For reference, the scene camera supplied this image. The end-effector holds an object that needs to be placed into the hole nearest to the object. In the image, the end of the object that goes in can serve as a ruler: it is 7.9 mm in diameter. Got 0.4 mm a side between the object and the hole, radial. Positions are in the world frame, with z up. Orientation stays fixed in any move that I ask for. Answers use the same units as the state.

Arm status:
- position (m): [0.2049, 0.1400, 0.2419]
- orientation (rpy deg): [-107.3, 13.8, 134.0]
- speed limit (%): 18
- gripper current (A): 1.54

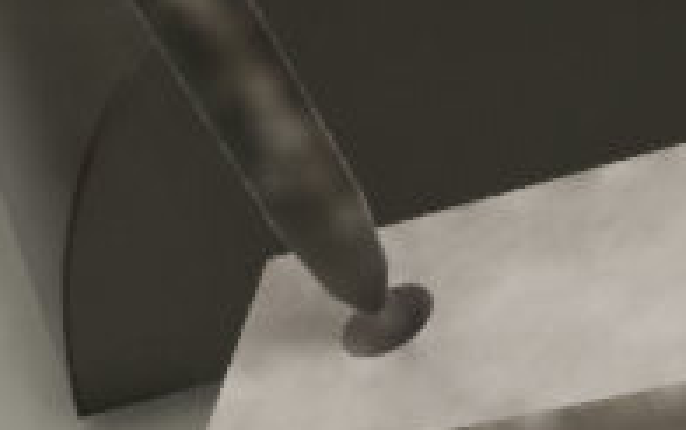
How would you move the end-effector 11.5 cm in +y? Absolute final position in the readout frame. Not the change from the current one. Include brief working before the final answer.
Now at [0.2049, 0.1400, 0.2419]
Move by [0.0000, 0.1150, 0.0000]
x: 0.2049 + 0.0000 = 0.2049
y: 0.1400 + 0.1150 = 0.2550
z: 0.2419 + 0.0000 = 0.2419
So: [0.2049, 0.2550, 0.2419]
